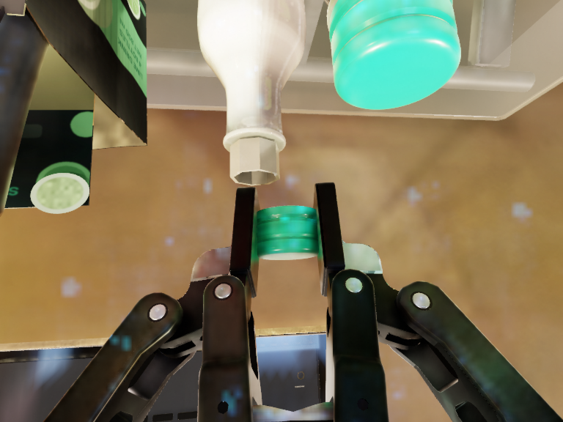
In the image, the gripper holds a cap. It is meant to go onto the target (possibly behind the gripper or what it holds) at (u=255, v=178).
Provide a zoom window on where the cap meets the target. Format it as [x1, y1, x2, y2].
[180, 90, 390, 300]
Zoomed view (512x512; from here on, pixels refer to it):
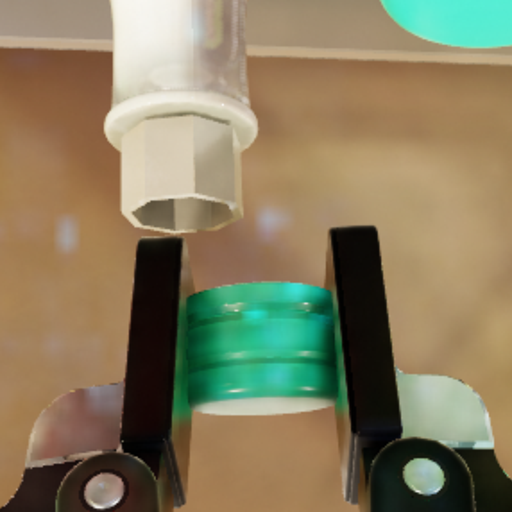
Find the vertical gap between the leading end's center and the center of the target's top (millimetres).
16 mm
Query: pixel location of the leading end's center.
(259, 302)
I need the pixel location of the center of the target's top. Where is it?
(182, 214)
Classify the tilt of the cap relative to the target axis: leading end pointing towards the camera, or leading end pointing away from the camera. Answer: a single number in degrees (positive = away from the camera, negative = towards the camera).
2
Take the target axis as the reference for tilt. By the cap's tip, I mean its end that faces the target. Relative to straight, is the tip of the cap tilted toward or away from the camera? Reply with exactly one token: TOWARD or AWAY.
AWAY
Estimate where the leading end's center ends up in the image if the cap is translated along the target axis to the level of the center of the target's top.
(255, 208)
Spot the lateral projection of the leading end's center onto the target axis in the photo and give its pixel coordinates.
(184, 307)
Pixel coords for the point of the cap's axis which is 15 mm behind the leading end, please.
(263, 395)
